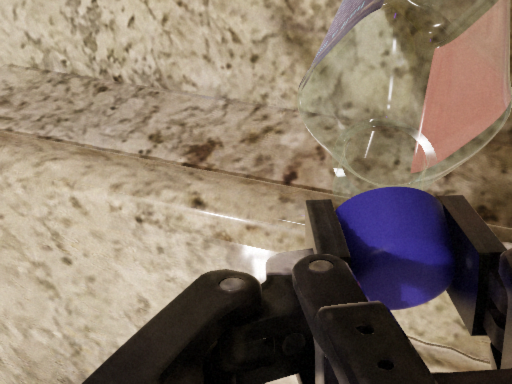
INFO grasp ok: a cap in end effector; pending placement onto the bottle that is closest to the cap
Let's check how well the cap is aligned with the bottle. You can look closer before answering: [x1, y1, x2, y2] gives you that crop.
[272, 80, 512, 320]
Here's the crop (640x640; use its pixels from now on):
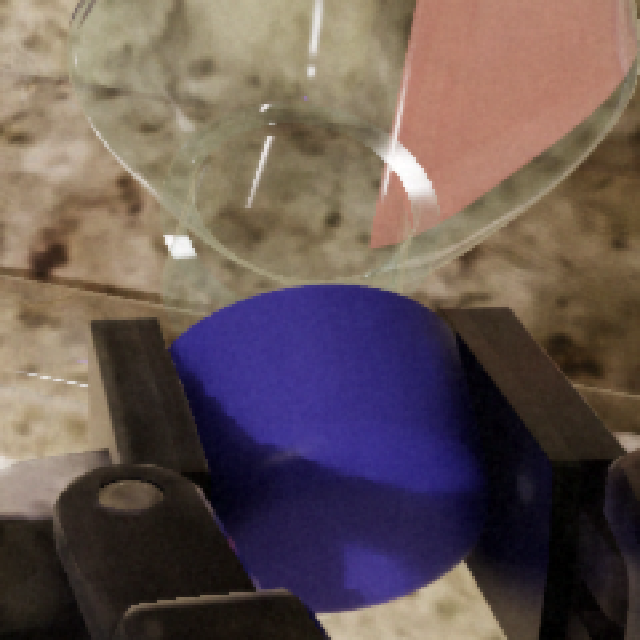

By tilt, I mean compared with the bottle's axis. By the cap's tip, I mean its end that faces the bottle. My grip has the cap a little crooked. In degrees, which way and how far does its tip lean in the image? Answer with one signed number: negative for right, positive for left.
19°

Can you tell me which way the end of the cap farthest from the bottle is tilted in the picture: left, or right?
Right

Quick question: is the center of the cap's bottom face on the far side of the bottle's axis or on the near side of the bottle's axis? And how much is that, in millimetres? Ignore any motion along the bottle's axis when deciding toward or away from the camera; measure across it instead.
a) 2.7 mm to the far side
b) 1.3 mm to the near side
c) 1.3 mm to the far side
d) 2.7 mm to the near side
b

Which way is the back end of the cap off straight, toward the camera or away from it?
Away from the camera, by 8°.

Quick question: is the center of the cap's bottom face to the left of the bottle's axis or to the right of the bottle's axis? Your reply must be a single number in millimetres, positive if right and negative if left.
+4.4

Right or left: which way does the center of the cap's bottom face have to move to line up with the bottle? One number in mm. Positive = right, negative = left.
-4.4

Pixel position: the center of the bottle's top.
[276, 301]

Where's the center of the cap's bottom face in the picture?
[301, 381]

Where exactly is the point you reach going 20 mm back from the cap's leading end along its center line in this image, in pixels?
[335, 551]

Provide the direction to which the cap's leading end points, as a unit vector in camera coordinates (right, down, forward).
[-0.02, -0.76, 0.64]

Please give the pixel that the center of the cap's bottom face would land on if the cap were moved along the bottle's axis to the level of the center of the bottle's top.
[319, 301]

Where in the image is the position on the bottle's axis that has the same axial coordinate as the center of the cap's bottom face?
[256, 380]

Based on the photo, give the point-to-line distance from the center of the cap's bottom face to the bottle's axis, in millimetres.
4.6 mm
